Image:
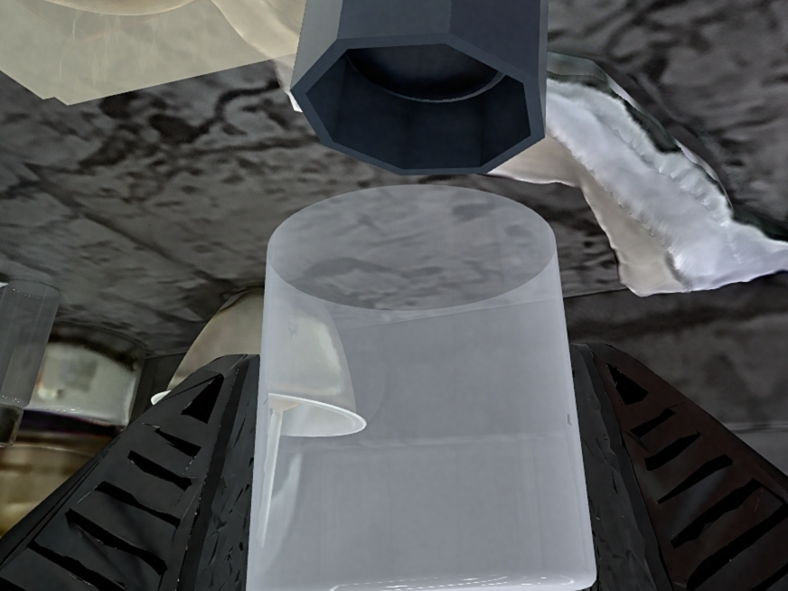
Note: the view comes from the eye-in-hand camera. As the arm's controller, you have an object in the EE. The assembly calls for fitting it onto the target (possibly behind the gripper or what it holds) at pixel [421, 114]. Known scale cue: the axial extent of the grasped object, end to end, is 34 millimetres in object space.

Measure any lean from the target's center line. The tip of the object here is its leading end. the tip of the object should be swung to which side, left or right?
right

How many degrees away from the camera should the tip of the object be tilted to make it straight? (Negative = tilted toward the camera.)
-3°

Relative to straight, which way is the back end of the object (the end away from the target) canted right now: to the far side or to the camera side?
Camera side

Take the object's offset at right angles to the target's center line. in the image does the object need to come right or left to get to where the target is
left

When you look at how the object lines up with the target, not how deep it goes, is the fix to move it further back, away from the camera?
No
